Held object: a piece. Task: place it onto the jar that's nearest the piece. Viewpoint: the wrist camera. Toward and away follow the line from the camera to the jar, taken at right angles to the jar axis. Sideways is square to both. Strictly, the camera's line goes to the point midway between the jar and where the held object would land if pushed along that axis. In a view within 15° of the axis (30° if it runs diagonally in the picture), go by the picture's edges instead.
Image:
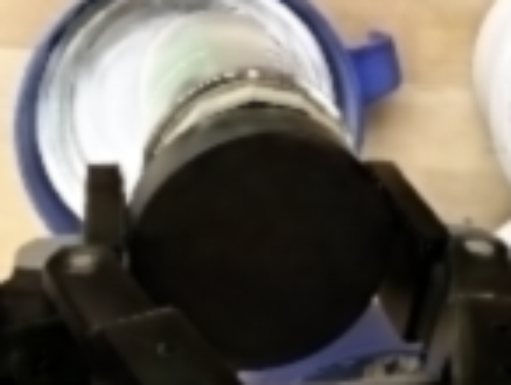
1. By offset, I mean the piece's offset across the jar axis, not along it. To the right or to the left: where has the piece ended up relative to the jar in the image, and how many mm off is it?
To the left, 4 mm
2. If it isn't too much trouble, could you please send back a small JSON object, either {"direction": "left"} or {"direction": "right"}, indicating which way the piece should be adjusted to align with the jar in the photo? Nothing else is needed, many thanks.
{"direction": "right"}
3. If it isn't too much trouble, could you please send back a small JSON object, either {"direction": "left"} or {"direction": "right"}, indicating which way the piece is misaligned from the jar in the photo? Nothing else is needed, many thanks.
{"direction": "left"}
